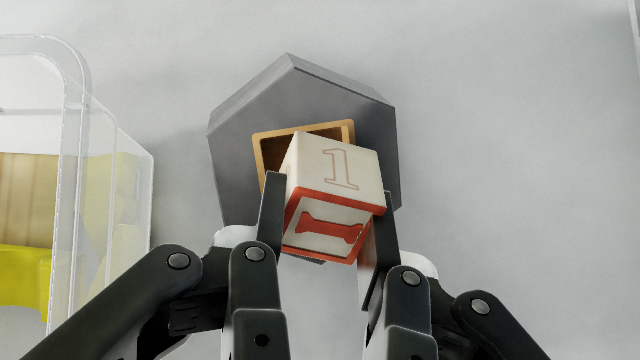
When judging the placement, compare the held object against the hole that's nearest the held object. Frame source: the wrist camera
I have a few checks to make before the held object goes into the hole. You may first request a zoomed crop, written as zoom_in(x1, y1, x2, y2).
zoom_in(210, 50, 410, 250)
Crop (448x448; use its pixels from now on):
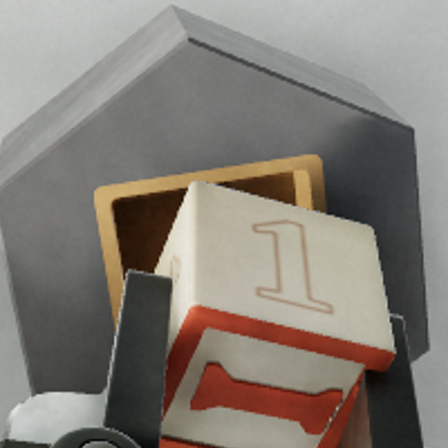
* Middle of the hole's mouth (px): (221, 277)
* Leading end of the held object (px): (252, 270)
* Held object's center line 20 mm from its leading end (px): (256, 356)
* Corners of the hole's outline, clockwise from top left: (106, 199), (308, 168), (327, 349), (137, 380)
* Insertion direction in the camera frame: [-0.13, -0.36, 0.92]
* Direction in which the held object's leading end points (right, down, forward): [-0.03, -0.66, 0.75]
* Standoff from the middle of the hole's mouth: 10 mm
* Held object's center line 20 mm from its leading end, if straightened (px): (270, 316)
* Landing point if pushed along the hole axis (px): (244, 250)

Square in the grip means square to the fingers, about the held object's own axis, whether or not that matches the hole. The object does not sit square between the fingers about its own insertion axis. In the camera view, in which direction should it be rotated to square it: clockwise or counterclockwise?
Counterclockwise

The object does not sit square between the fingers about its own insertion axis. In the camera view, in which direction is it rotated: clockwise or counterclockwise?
Clockwise

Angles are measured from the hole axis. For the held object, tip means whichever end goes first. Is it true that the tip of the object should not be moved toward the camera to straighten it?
Yes

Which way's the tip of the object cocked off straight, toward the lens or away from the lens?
Toward

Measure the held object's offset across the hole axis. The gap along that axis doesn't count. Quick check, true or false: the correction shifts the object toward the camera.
False

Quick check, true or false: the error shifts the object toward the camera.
True

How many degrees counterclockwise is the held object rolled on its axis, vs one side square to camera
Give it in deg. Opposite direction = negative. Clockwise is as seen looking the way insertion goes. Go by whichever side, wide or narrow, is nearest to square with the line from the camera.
-22

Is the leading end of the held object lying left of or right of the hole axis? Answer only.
Right

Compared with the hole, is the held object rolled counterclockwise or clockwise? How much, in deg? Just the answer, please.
25 degrees clockwise

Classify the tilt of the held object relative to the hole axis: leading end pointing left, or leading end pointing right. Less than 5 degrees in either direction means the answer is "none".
Right

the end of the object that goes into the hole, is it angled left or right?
right
